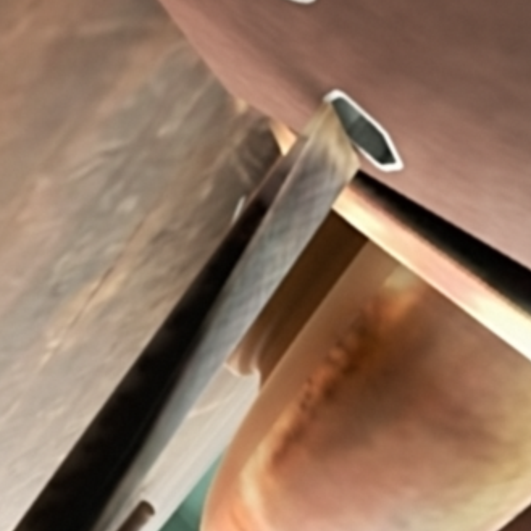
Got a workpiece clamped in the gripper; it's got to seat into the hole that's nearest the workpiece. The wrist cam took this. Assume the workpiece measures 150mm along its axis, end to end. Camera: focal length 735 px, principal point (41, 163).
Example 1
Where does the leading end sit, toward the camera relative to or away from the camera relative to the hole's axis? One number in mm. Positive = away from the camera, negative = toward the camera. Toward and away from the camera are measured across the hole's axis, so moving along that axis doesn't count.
2.8

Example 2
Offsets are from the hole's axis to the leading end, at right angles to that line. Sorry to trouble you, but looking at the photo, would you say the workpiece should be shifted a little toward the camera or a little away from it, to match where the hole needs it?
toward

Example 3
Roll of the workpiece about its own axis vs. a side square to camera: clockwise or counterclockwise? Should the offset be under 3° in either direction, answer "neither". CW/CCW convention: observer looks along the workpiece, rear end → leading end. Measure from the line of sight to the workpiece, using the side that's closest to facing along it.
counterclockwise

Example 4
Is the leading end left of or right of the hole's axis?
left

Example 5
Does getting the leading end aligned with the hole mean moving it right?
yes

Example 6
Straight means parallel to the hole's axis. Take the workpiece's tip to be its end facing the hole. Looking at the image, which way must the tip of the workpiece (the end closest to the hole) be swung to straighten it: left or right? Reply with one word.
right

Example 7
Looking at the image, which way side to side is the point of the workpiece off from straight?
Left

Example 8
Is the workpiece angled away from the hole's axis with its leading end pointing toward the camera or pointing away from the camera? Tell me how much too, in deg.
away, 6.4°

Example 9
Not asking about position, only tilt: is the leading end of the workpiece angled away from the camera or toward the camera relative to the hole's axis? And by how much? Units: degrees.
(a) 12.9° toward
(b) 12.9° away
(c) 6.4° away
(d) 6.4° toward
c

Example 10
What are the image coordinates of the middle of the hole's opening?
(362, 133)

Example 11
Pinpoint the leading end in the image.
(343, 134)

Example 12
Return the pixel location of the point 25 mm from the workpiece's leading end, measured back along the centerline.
(234, 287)

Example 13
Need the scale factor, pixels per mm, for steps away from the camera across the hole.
2.0

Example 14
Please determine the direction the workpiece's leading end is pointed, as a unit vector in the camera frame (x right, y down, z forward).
[0.60, -0.79, 0.09]

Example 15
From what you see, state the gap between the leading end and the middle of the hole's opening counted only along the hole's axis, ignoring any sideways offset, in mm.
0.9 mm
